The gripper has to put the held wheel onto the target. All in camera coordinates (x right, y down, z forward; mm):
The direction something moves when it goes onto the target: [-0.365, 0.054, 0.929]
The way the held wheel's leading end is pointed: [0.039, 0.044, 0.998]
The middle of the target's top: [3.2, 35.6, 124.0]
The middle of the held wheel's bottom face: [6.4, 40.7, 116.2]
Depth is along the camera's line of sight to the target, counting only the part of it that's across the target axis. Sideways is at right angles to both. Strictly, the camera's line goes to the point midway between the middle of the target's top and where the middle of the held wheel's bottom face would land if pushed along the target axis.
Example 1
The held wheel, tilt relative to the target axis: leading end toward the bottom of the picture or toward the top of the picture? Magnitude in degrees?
13° up

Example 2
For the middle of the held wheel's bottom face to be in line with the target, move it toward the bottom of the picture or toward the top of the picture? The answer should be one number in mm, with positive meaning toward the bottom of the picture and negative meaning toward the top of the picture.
-4.6

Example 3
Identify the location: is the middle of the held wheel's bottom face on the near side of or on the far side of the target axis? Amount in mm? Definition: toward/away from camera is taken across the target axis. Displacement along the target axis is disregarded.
3.2 mm to the far side

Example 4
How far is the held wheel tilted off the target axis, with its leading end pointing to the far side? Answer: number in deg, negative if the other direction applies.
+20
